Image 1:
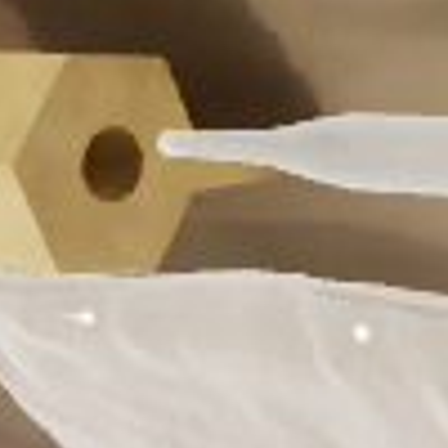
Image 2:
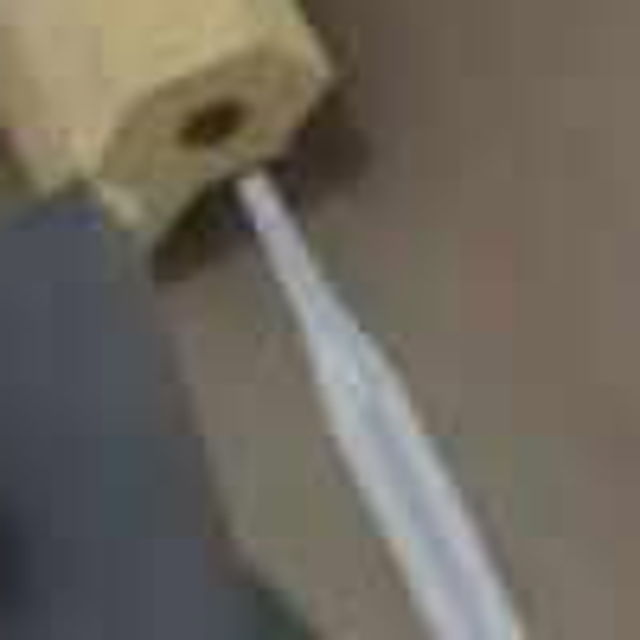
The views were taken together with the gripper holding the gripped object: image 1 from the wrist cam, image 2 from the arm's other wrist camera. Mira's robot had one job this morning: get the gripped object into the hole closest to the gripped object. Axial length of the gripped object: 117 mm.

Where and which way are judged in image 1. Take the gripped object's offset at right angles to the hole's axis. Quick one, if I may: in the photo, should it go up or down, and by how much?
Down, 3 mm
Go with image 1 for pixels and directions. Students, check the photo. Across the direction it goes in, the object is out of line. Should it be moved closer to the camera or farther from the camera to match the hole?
Closer
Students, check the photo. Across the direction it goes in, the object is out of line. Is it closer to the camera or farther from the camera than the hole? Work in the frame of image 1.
Farther
